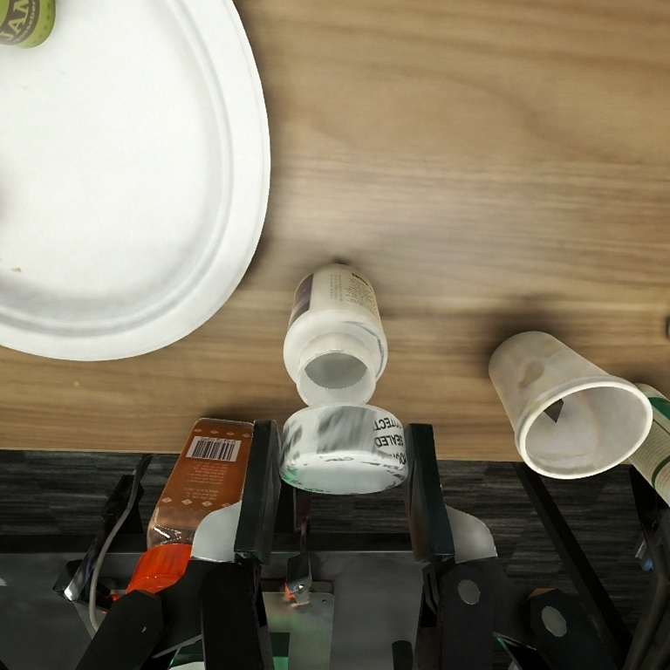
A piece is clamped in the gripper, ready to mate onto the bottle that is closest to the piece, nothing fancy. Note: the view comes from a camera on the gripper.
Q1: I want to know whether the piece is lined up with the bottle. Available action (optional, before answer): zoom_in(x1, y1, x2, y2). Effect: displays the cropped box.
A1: zoom_in(200, 250, 450, 500)
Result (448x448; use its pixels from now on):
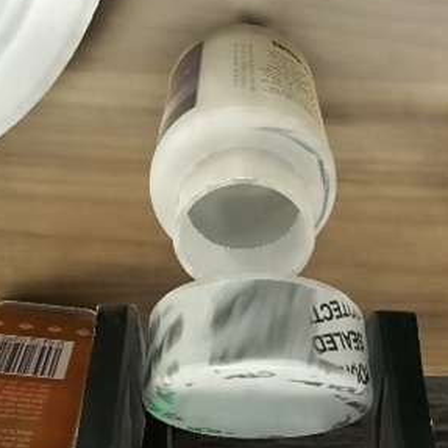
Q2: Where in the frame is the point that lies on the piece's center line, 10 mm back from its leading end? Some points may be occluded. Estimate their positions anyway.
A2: (256, 371)
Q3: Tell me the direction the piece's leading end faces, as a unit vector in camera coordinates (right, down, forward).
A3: [0.01, -0.79, 0.61]
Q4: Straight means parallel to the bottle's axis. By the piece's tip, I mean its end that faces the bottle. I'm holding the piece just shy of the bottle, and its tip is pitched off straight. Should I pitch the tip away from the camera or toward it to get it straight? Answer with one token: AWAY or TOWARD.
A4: AWAY
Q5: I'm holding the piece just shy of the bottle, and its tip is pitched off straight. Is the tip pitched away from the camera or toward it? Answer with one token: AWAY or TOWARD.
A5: TOWARD
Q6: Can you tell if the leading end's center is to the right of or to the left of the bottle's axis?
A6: Right
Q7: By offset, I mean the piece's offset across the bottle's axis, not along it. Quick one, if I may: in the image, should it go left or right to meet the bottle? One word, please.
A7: left
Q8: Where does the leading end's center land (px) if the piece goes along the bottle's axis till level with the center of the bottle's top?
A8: (252, 237)
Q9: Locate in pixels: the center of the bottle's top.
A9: (244, 239)
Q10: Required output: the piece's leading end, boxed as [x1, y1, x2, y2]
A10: [150, 269, 361, 356]
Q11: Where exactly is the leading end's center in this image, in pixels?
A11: (255, 318)
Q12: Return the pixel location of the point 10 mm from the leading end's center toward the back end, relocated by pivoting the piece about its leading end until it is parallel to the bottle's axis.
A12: (257, 358)
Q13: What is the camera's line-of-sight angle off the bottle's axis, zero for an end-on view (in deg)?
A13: 36°
